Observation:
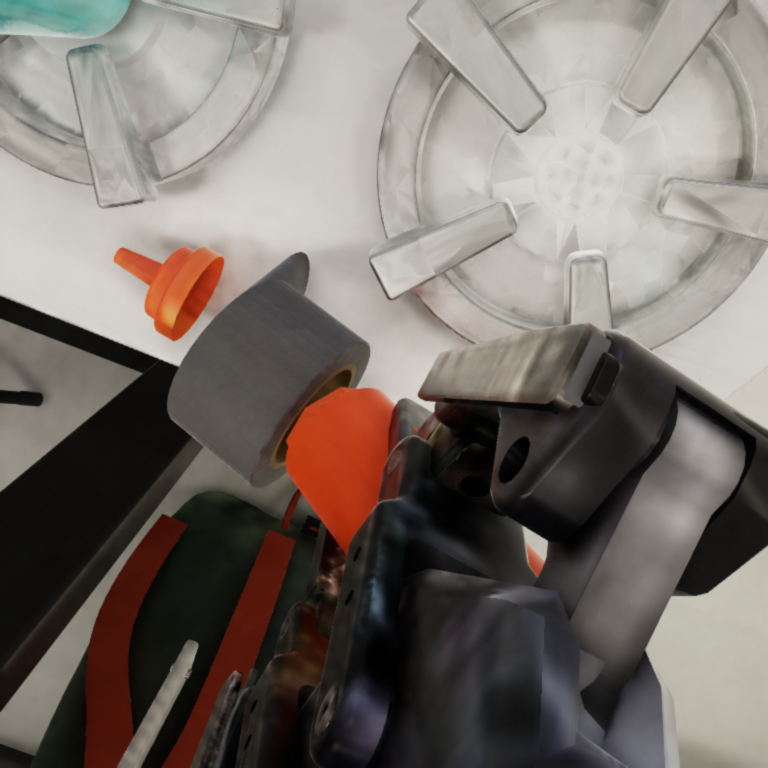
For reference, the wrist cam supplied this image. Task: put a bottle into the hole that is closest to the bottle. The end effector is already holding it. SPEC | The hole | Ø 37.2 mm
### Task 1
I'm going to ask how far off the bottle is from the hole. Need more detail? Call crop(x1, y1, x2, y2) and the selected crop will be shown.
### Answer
crop(250, 290, 510, 550)
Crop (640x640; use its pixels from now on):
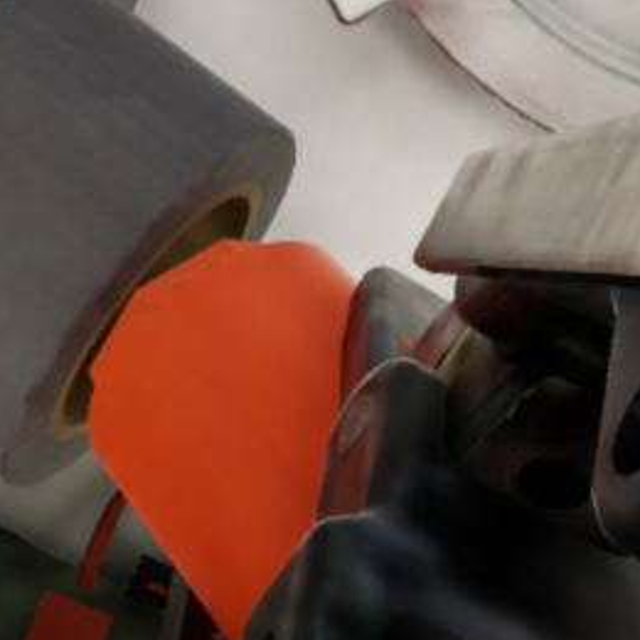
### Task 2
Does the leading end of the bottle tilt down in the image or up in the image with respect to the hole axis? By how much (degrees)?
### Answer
Up, 10.7°
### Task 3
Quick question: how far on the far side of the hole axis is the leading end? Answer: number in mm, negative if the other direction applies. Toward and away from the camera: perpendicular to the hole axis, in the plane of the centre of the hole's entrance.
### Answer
-19.5
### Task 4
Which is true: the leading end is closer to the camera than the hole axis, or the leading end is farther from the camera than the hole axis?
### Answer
Closer
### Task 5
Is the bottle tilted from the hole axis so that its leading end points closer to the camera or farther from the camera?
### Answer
Farther
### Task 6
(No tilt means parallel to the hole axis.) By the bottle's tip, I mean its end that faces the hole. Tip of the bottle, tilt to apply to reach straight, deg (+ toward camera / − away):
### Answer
24.4°
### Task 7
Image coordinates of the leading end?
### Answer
(202, 336)
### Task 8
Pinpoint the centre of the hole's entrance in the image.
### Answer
(159, 311)
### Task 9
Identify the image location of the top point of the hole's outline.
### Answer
(248, 199)
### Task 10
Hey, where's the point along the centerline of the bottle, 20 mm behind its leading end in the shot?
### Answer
(295, 453)
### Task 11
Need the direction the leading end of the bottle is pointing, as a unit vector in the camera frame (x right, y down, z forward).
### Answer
[-0.56, -0.60, 0.57]
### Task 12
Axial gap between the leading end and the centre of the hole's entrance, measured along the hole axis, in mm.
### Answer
10.4 mm
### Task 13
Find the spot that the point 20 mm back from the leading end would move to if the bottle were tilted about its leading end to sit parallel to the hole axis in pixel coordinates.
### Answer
(336, 442)
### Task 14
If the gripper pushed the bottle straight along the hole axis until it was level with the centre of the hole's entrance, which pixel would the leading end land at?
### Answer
(134, 283)
